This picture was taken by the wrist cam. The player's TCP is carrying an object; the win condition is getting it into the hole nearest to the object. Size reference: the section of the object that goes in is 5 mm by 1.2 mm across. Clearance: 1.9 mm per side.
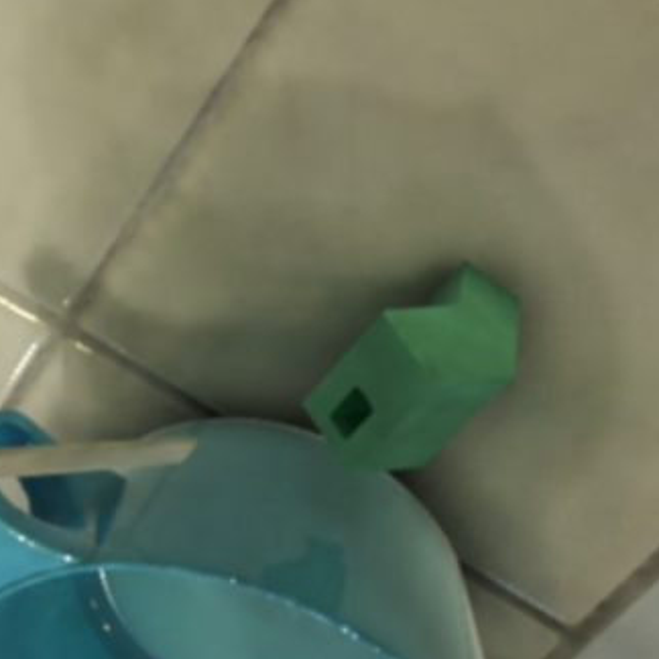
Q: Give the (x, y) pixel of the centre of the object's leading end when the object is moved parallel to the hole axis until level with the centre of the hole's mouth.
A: (354, 431)

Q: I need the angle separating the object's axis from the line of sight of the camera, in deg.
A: 24.0

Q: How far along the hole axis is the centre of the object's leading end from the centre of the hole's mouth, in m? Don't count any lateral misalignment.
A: 0.0345 m

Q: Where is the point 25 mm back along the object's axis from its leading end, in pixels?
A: (113, 453)

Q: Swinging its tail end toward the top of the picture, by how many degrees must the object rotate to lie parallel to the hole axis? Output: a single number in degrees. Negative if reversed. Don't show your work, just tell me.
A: -1.4

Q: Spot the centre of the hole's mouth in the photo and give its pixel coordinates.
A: (351, 413)

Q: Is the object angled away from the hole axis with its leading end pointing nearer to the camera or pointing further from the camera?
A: Further

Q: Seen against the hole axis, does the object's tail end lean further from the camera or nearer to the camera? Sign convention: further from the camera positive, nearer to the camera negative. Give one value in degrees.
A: -26.0

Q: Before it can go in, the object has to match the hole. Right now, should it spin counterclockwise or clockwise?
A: clockwise

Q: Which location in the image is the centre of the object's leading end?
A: (187, 449)

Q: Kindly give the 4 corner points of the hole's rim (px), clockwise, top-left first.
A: (356, 384), (374, 410), (345, 441), (328, 416)

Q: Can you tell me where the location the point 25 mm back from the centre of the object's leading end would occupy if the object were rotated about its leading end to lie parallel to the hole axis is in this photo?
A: (54, 464)
